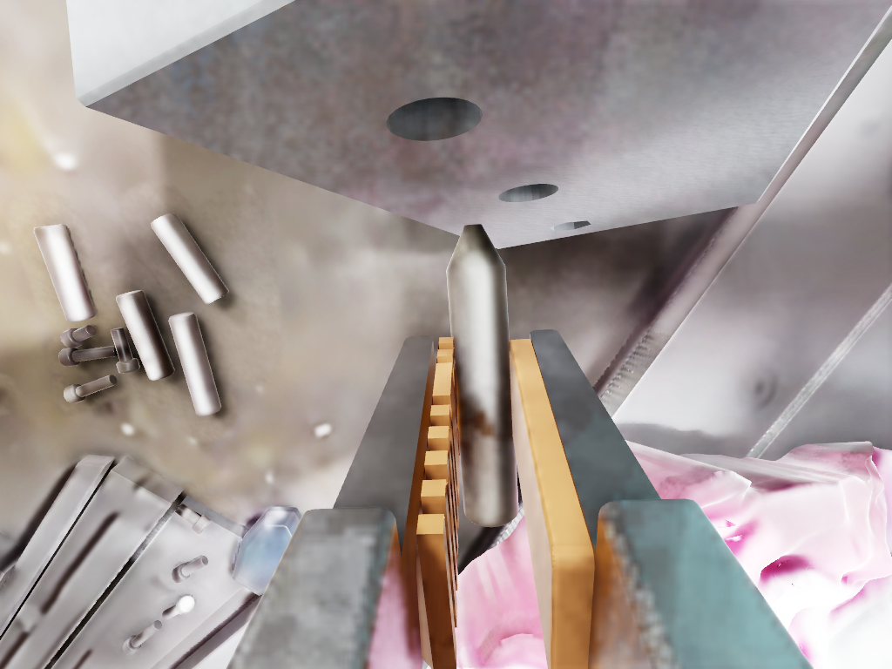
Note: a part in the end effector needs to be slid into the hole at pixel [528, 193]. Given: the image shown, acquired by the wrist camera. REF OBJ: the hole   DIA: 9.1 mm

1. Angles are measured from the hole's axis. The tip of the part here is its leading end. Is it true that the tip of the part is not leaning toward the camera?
No

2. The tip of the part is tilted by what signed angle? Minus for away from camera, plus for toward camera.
+9°

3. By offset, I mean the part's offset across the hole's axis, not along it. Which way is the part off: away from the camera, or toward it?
toward

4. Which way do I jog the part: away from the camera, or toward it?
away

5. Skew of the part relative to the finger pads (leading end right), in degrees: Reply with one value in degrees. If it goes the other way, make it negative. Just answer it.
-1

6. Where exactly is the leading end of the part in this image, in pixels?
(472, 224)

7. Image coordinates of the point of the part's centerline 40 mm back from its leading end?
(490, 491)

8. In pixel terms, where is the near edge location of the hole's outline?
(529, 184)

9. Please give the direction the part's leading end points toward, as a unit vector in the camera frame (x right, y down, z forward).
[-0.07, -0.98, -0.16]

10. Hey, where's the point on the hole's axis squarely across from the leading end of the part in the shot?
(531, 228)

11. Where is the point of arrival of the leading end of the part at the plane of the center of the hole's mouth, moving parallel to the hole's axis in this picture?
(469, 186)
